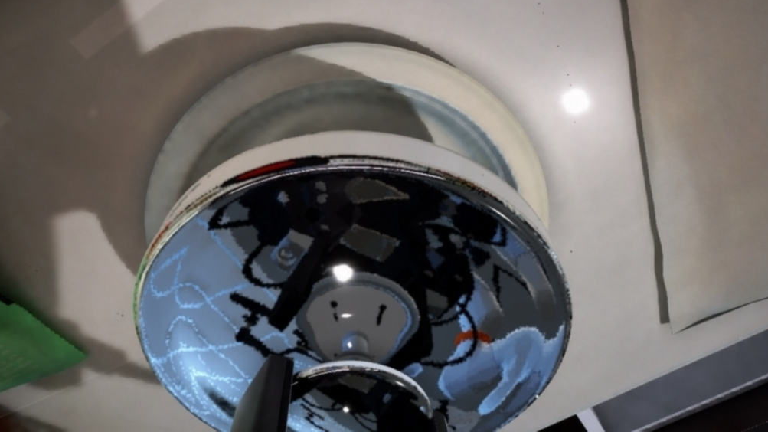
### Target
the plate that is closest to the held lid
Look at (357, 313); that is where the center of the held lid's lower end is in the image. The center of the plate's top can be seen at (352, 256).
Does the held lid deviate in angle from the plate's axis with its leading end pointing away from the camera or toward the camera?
Toward
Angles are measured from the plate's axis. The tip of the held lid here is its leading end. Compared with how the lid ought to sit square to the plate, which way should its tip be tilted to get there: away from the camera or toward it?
Away from the camera
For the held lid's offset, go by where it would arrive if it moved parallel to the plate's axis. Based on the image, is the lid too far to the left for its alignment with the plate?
No
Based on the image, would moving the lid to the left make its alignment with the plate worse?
No
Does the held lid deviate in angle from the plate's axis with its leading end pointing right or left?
Right
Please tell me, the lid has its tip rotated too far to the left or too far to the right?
Too far to the right.
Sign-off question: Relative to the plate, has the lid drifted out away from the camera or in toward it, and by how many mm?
Out away from the camera, 2.4 mm
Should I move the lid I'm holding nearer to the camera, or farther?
I should move it nearer.
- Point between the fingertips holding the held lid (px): (344, 401)
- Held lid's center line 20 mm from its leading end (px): (354, 363)
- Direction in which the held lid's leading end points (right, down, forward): [-0.01, -0.54, 0.84]
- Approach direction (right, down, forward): [-0.07, -0.48, 0.88]
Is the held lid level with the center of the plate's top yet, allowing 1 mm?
No
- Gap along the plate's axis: 30.2 mm
